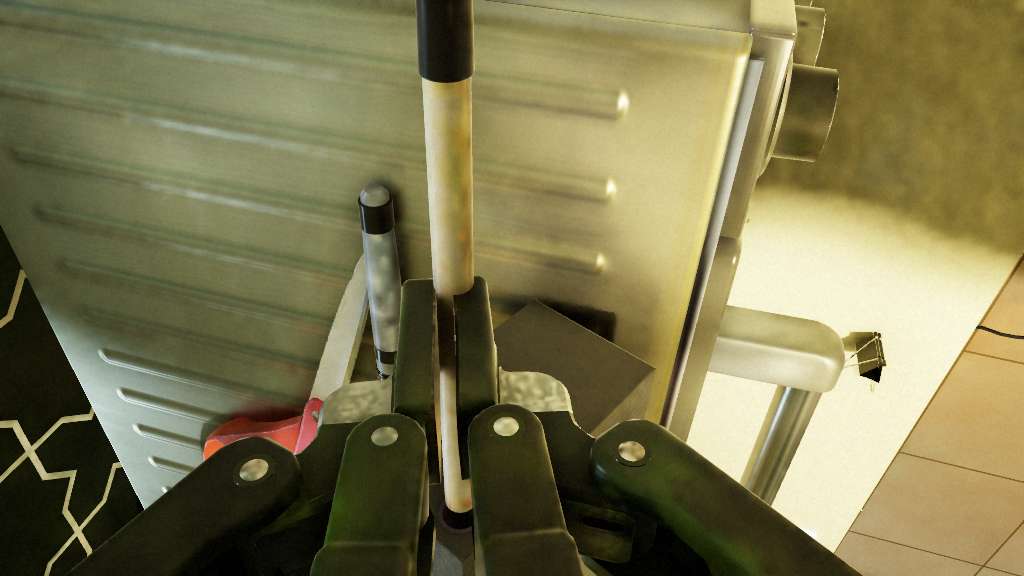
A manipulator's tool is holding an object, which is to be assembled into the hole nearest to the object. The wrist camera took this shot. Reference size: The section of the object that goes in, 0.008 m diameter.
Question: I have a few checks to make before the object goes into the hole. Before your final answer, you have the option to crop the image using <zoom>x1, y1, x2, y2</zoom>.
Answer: <zoom>400, 460, 510, 570</zoom>
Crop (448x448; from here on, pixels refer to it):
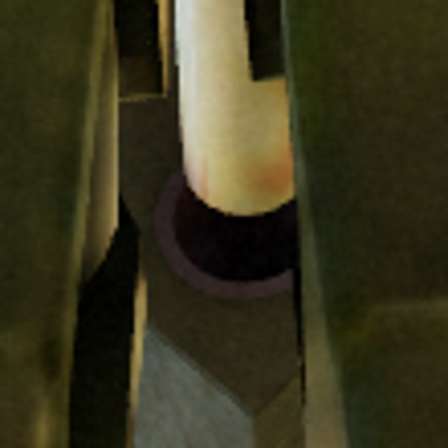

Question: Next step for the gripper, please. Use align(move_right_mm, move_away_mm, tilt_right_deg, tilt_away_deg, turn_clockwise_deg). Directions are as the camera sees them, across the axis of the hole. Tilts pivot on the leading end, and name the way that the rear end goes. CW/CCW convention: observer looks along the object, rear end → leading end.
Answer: align(-0.2, 0.3, 1, -2, 0)
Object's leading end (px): (247, 164)
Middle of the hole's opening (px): (245, 218)
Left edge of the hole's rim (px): (172, 220)
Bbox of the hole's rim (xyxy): [173, 155, 318, 282]
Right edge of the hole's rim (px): (319, 215)
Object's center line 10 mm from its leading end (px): (244, 64)
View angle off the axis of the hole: 33°

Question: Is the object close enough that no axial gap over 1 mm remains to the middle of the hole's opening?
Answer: No
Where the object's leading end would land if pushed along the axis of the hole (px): (248, 222)
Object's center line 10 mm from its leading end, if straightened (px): (245, 68)
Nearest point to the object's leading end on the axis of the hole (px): (244, 160)
